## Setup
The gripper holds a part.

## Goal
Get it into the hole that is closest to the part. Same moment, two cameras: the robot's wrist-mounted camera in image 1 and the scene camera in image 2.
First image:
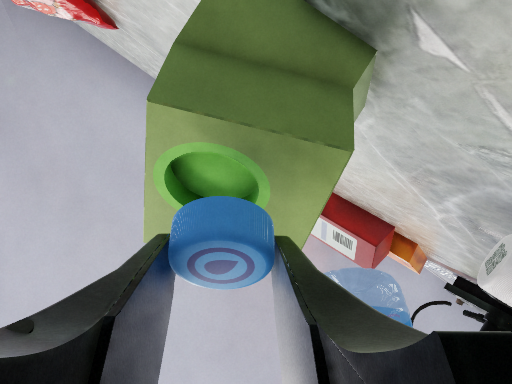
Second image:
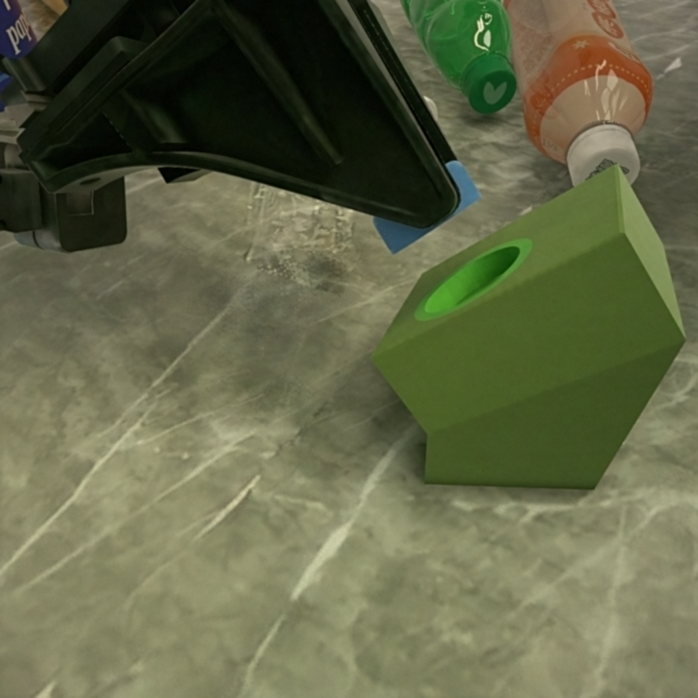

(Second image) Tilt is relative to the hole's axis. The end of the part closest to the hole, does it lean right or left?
It leans left.

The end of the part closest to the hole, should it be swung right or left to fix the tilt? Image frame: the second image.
It should be swung right.

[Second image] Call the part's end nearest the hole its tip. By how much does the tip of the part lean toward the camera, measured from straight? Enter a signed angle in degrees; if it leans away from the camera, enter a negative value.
7°

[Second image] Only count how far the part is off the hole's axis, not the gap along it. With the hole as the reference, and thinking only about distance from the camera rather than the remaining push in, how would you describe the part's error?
Further from the camera than the target

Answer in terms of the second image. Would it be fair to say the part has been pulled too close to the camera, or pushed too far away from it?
pushed

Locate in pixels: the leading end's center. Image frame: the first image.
(223, 229)

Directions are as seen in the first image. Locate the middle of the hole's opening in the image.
(211, 186)

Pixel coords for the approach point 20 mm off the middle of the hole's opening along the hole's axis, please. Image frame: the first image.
(199, 231)

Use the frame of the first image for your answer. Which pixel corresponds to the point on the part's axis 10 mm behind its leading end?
(221, 255)

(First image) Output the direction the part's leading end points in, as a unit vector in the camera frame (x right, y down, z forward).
[0.00, -0.75, 0.66]

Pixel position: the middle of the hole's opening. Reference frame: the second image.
(470, 279)

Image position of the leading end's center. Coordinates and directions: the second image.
(436, 226)

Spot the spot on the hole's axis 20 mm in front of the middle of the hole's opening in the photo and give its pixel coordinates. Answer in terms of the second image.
(435, 226)

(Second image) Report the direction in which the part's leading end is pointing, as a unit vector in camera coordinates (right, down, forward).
[0.55, 0.83, 0.12]

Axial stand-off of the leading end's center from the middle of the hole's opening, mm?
19 mm

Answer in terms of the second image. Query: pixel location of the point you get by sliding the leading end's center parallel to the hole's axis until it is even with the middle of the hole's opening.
(467, 273)

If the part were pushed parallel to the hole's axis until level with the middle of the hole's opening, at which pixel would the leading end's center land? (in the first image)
(232, 186)

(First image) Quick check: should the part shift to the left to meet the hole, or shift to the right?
It should shift to the left.

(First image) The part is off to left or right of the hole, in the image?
Right
